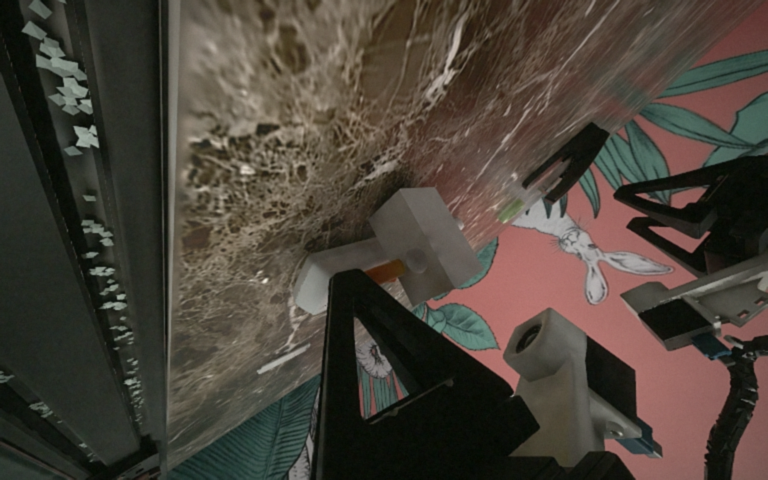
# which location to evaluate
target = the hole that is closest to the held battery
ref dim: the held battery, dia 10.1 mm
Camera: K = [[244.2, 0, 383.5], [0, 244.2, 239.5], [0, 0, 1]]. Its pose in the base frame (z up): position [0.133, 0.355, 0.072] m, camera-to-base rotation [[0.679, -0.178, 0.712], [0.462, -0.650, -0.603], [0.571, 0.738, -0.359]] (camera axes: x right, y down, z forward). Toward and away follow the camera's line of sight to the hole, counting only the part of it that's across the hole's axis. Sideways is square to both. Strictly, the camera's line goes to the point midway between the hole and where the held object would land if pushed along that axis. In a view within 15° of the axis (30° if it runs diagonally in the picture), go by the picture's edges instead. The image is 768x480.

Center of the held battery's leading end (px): x=401, y=266
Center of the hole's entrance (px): x=416, y=260
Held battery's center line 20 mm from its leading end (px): x=372, y=277
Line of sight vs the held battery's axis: 57°
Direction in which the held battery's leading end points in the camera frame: [0.81, -0.26, 0.52]
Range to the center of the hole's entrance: 13.7 cm
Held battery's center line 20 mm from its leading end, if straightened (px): x=377, y=275
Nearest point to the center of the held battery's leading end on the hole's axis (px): x=414, y=261

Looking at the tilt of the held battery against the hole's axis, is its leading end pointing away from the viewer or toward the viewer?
Toward

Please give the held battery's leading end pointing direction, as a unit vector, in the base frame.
[0.97, 0.23, 0.08]

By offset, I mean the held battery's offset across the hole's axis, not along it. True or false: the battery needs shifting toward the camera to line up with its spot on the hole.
True

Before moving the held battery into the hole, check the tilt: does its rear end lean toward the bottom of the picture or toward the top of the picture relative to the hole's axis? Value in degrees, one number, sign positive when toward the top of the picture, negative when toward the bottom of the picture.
0

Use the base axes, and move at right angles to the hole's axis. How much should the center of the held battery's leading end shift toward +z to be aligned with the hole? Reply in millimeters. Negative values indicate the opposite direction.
3.7
